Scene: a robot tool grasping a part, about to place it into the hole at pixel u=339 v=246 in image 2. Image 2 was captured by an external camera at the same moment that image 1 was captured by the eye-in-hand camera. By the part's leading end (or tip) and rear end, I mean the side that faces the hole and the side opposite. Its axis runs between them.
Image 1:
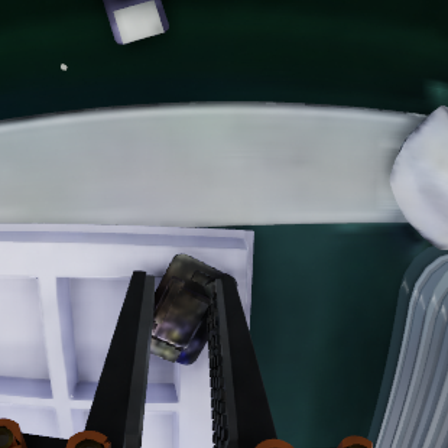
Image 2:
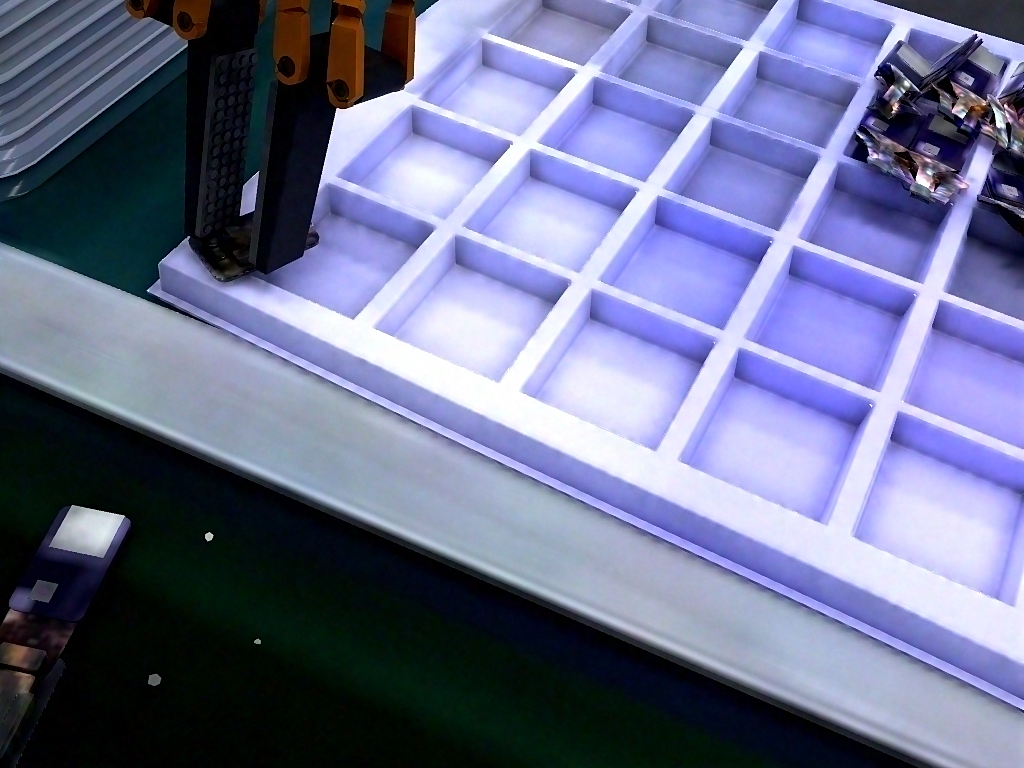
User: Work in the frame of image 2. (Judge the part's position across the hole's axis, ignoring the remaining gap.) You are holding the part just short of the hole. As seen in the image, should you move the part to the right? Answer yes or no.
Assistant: Yes

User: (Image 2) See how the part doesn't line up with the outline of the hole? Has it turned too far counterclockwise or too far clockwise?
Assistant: clockwise
